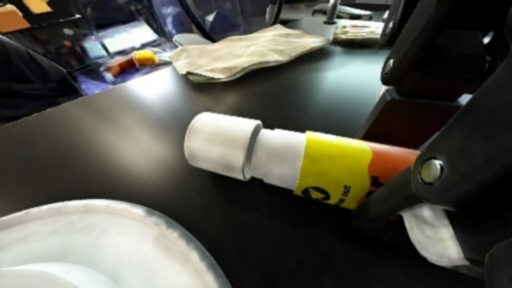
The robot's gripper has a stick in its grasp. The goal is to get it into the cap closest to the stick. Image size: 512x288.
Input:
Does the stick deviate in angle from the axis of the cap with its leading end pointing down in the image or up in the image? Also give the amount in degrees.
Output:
0°
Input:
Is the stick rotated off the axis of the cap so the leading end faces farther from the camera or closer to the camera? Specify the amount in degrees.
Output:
closer, 1°
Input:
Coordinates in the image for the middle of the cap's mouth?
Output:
(254, 150)
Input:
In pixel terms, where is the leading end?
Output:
(257, 152)
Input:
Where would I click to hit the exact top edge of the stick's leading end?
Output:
(263, 128)
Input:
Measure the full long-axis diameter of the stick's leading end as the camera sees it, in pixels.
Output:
49 px
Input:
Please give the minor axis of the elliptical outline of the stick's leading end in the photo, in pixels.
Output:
10 px
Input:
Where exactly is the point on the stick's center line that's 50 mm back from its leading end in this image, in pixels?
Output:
(370, 177)
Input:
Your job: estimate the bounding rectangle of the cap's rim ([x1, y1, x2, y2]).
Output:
[244, 123, 262, 178]
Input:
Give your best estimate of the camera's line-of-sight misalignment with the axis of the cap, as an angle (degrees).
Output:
76°
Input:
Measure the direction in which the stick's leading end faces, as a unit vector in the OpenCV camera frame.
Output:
[-0.95, -0.20, 0.23]
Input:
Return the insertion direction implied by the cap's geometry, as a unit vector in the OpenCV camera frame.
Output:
[-0.95, -0.20, 0.24]
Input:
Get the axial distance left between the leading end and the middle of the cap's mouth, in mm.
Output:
2.0 mm
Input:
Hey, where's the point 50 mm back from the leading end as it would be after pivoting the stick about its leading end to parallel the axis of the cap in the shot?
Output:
(371, 177)
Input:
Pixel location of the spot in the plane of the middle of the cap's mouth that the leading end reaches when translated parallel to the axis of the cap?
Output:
(253, 151)
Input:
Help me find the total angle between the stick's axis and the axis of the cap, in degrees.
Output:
1°
